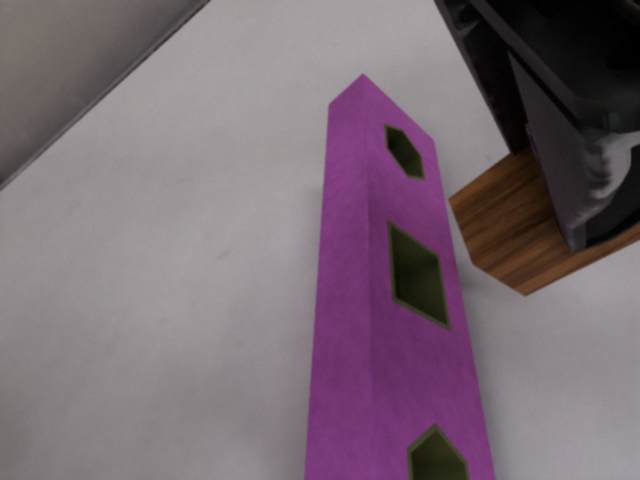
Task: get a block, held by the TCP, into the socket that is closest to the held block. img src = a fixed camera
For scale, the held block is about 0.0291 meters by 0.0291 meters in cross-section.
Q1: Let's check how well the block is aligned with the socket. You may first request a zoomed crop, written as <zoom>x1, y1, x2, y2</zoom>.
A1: <zoom>350, 140, 640, 430</zoom>
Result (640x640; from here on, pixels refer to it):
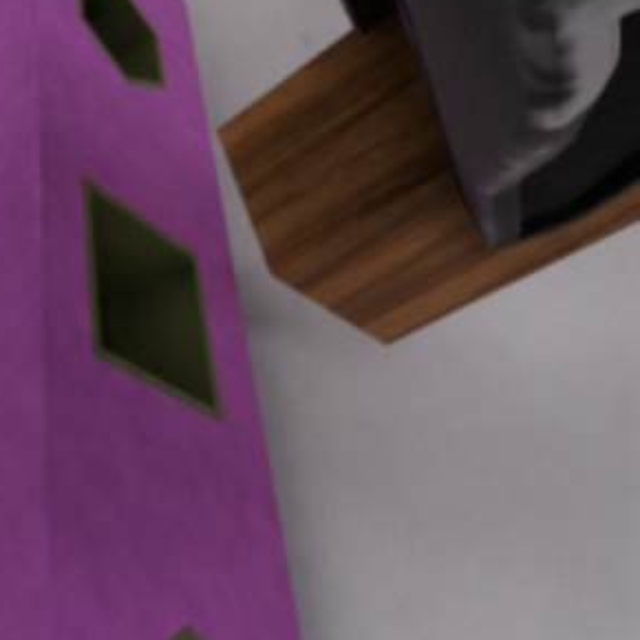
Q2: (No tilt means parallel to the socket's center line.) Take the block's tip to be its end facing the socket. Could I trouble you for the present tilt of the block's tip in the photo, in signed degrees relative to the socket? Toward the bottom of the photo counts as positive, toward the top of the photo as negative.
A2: +8.8°
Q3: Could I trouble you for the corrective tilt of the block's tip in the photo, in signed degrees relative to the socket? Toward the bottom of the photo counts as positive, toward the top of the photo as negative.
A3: -8.8°
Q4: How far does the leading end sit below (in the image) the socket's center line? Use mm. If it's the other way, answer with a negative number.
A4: -0.1
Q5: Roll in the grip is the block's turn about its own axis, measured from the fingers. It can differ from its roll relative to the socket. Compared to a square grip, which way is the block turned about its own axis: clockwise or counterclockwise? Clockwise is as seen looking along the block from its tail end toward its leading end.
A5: clockwise
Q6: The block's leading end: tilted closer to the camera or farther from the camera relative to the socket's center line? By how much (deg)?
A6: closer, 1.2°
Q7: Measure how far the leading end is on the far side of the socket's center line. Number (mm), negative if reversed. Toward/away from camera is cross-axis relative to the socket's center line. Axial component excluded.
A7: 0.4
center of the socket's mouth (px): [151, 298]
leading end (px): [298, 236]
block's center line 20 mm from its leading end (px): [422, 160]
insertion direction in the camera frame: [-0.67, 0.40, 0.62]
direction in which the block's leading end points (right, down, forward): [-0.62, 0.54, 0.57]
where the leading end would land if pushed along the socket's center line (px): [152, 297]
